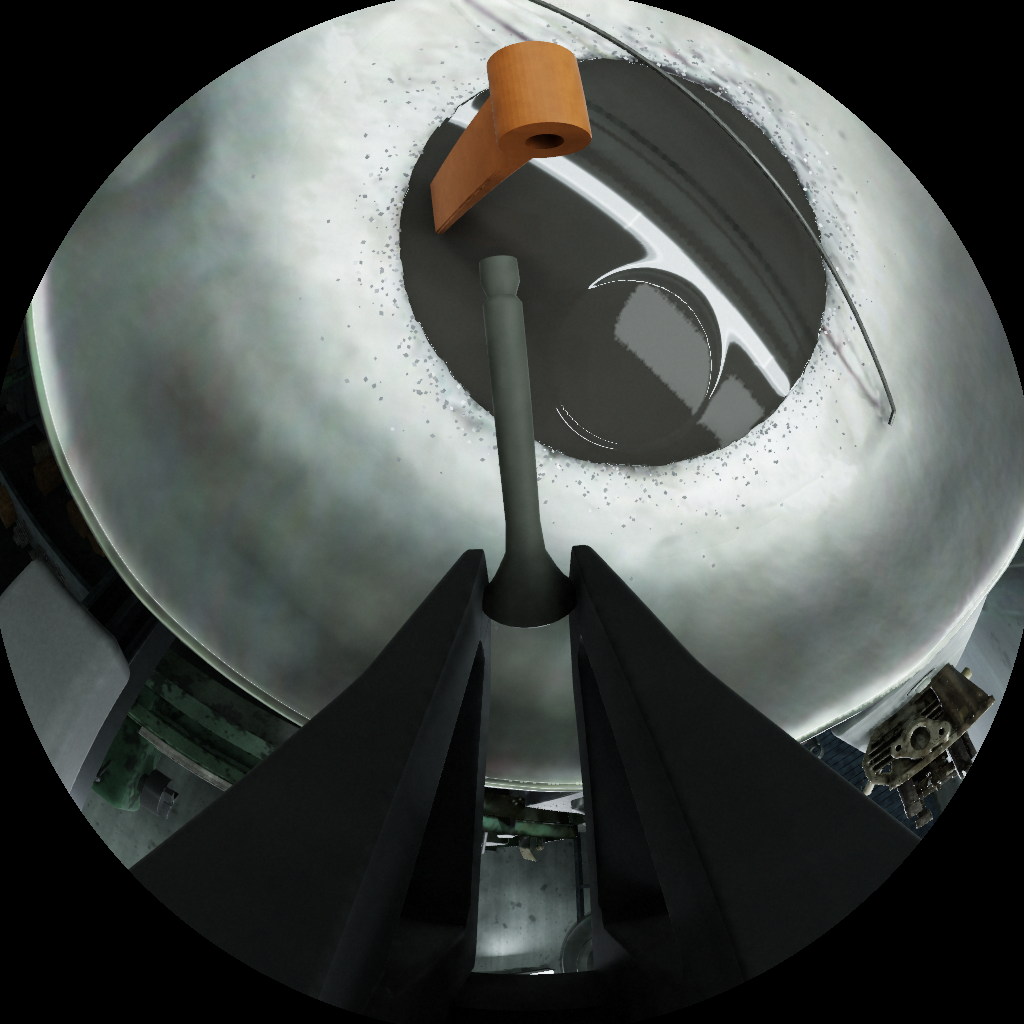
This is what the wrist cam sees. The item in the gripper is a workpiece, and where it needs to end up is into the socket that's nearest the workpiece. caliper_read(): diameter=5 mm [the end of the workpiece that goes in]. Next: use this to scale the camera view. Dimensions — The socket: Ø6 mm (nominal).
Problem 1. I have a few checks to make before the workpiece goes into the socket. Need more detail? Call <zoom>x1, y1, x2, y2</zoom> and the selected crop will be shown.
<zoom>180, 0, 740, 560</zoom>
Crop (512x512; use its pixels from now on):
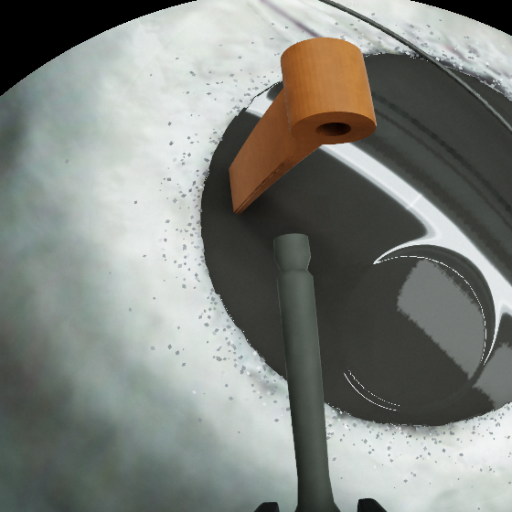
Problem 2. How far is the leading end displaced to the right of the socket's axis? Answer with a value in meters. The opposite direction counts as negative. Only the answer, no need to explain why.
-0.0083
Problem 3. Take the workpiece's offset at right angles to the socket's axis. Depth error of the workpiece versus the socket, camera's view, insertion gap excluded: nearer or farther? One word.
nearer
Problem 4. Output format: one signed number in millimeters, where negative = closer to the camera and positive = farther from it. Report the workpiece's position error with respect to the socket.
-9.8
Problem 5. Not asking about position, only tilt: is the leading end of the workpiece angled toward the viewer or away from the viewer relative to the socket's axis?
Away
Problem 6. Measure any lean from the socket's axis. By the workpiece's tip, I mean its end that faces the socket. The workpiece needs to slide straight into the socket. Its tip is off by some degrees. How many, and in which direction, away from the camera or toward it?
9 degrees, away from the camera.
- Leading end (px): x=290, y=238
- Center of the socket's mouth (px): x=333, y=129
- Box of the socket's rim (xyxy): [315, 122, 351, 136]
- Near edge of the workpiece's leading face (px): x=288, y=233
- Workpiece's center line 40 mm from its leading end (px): x=315, y=500
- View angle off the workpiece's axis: 73°
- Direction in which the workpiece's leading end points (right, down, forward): [-0.09, -0.92, -0.38]
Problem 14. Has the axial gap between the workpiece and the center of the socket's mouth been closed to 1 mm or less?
No
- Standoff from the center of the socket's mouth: 0.0222 m
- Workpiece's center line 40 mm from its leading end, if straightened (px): x=316, y=481
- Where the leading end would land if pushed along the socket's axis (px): x=275, y=109
